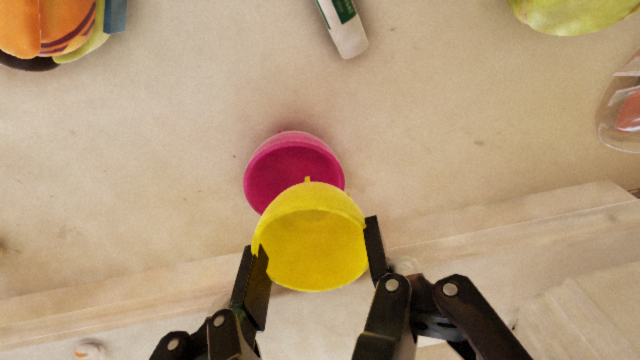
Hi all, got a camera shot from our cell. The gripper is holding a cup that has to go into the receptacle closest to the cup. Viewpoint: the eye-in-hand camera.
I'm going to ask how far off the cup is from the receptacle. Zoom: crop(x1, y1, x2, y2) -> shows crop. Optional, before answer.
crop(160, 60, 390, 290)
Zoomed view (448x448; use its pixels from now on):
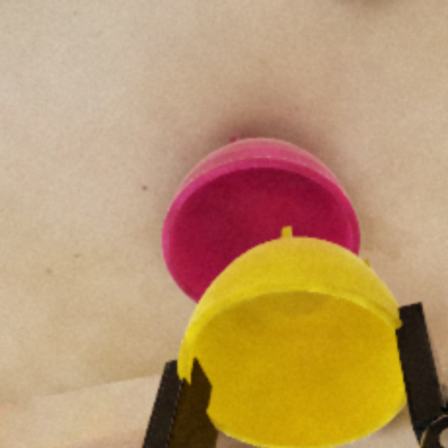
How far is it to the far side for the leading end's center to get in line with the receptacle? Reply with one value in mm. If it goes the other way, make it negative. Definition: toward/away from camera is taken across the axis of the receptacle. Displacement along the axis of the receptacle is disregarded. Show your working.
Leading end at (299, 288), receptacle at (262, 248)
Gap along the axis ≈ 10.2 mm
Pushed straight in, it lands at (297, 267)
Its miss has a component of 21.7 px to the far side
Scale that way ≈ 2.68 px/mm
Offset = 21.7 / 2.68 = 8.1 mm
So: -8.1
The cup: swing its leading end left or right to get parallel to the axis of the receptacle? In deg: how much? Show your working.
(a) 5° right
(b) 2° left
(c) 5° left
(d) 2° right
Leading end at (299, 288)
30 mm back along its center line: (298, 363)
If it were straight, that would be at (307, 363)
The difference has a component of 9.4 px left
At about 3.96 px/mm, that's 9.4 / 3.96 = 2.4 mm
Its back end leans asin(2.4 / 30) = 5° that way, so its leading end points right
So: c
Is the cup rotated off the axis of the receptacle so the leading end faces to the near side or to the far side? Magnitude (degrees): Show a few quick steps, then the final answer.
If it were straight, the cup would be seen about 39° from end-on
It's seen about 39° from end-on
Its back end leans 39 - 39 = 0°
So: 0°
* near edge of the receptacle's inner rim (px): (255, 167)
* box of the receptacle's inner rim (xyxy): [169, 167, 352, 317]
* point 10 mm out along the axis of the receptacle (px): (262, 268)
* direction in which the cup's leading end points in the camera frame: [0.00, -0.56, 0.83]
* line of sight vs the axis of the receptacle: 35°
